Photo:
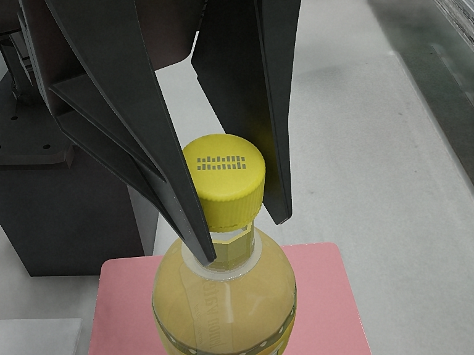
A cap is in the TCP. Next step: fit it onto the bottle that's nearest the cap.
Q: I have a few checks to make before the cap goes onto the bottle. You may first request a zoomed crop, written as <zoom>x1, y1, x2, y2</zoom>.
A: <zoom>150, 100, 310, 260</zoom>
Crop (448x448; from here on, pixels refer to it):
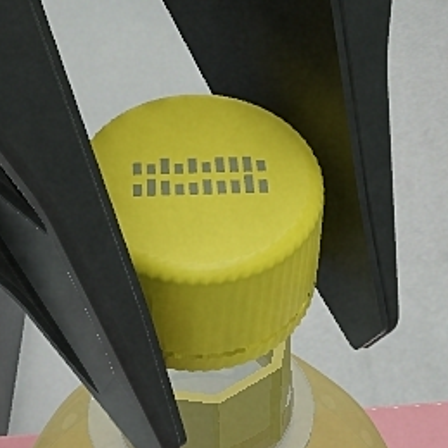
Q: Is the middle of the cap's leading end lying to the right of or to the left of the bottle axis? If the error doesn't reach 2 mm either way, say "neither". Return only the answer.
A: neither
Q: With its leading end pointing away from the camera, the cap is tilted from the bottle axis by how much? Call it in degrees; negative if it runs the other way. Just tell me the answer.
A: +6.2
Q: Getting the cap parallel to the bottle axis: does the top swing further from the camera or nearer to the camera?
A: Further
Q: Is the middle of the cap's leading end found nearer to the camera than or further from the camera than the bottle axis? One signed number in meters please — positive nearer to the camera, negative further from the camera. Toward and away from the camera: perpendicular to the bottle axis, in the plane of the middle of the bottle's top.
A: -0.004
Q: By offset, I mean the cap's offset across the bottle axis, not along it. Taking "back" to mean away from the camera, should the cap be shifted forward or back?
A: forward
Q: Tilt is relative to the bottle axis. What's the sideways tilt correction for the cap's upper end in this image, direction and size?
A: Left, 2.3°
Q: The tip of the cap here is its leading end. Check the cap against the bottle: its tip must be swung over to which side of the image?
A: Right
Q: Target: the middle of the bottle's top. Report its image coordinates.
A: x=196, y=328
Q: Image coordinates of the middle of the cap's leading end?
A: x=197, y=273
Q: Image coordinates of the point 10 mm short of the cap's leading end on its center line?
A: x=197, y=226
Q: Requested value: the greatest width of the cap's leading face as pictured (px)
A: 237 px
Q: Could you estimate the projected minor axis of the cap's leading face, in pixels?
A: 187 px
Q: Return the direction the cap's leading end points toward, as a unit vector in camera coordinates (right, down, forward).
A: [-0.03, 0.64, 0.76]
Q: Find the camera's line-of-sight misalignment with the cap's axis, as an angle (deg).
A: 37.5°
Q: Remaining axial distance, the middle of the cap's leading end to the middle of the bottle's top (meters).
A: 0.007 m
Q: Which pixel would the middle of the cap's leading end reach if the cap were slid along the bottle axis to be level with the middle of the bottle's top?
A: x=199, y=306
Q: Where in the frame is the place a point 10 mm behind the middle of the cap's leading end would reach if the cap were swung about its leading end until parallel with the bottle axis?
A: x=194, y=220
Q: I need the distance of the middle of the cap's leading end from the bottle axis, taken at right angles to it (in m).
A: 0.004 m
